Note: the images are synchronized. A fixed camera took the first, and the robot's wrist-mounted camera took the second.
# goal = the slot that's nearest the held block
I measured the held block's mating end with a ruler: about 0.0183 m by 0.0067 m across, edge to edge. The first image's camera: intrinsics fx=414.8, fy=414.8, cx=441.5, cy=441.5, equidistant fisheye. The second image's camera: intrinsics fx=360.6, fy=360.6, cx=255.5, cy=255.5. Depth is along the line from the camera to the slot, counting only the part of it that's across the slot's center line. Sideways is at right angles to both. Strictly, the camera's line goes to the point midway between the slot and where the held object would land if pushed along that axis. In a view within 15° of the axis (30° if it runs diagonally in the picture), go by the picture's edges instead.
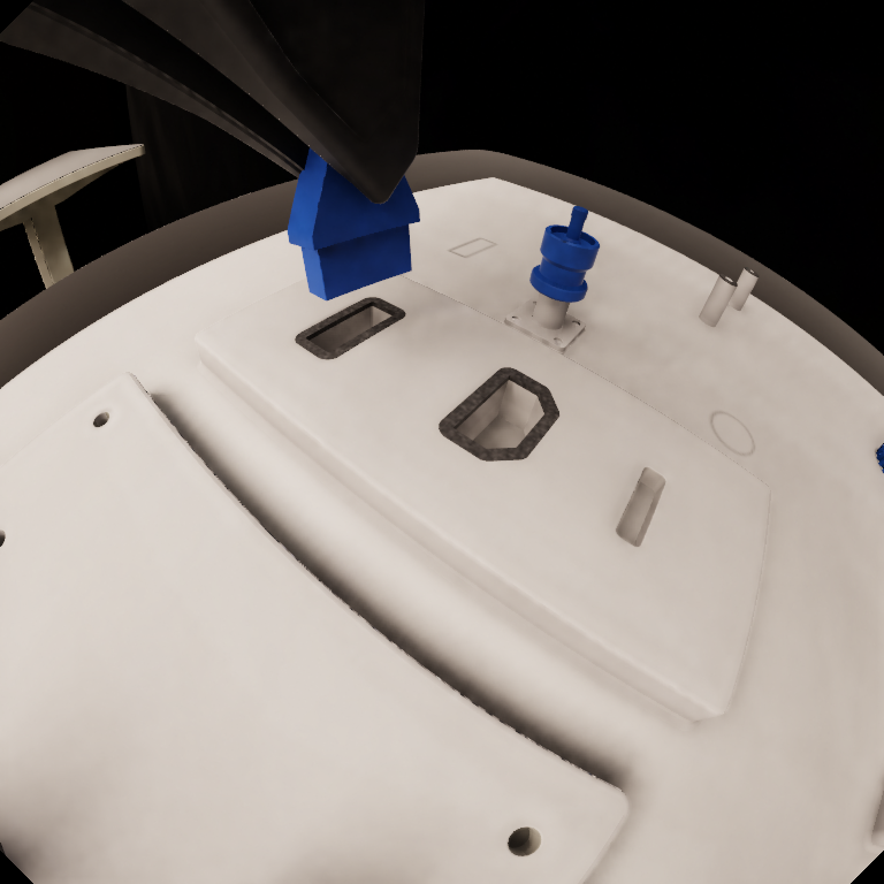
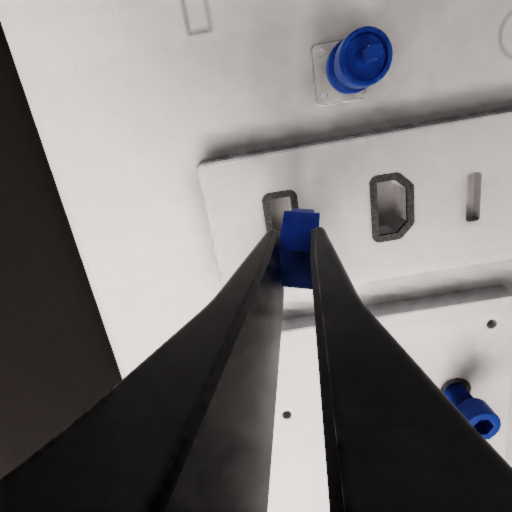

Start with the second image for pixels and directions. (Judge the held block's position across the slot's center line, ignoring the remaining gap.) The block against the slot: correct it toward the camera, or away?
toward the camera

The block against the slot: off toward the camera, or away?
away

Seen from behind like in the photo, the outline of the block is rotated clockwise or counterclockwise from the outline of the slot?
clockwise

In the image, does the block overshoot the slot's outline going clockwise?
Yes.

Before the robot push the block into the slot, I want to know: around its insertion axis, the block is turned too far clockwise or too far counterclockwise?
Too far clockwise

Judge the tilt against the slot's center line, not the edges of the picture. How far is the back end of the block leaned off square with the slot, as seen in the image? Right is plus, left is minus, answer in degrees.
-10°

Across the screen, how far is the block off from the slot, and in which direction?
3.7 mm to the right

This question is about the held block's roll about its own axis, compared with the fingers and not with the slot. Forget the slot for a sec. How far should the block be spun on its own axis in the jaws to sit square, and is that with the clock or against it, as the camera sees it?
7 degrees against the clock

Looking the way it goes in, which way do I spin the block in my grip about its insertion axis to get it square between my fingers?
Counterclockwise
